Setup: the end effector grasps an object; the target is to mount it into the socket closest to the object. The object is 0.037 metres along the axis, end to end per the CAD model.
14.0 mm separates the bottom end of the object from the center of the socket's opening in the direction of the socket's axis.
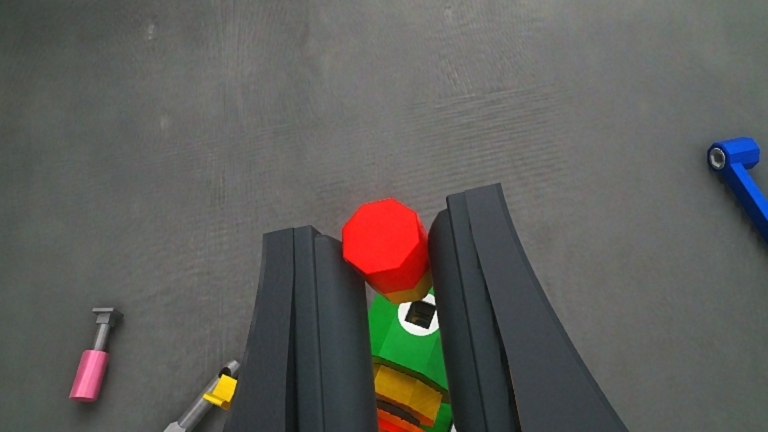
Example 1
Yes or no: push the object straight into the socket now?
No. Tilt the object's top 13 degrees right and 4 degrees away from the camera, pivoting on its leading end. Then push it straight in.
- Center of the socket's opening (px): (420, 313)
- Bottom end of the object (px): (421, 292)
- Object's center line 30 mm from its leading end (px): (389, 248)
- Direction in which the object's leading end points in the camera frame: [0.29, 0.45, 0.85]
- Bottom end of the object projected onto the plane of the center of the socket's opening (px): (420, 311)
